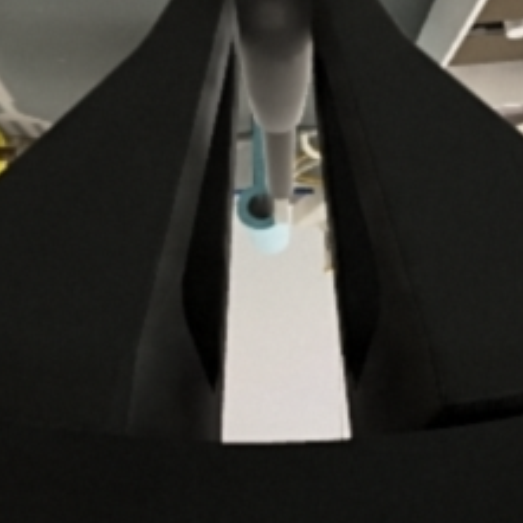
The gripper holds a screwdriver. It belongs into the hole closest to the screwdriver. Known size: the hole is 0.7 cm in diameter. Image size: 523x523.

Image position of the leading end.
(281, 222)
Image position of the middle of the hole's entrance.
(260, 206)
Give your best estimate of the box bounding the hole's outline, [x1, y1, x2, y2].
[247, 194, 273, 218]
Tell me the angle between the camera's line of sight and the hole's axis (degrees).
11°
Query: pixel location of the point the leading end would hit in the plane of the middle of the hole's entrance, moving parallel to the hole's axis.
(282, 224)
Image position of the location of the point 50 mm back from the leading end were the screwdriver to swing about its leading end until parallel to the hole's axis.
(275, 187)
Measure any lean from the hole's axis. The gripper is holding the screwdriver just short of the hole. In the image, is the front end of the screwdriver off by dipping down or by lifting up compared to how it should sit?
down
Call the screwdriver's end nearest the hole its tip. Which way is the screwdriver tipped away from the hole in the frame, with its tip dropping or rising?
dropping
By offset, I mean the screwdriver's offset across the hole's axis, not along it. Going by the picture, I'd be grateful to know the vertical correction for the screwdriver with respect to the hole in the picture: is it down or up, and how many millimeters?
Up, 5.2 mm
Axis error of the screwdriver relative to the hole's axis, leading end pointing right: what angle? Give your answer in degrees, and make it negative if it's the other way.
-1
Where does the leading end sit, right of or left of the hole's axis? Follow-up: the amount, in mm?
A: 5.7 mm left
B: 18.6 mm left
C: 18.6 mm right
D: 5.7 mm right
D
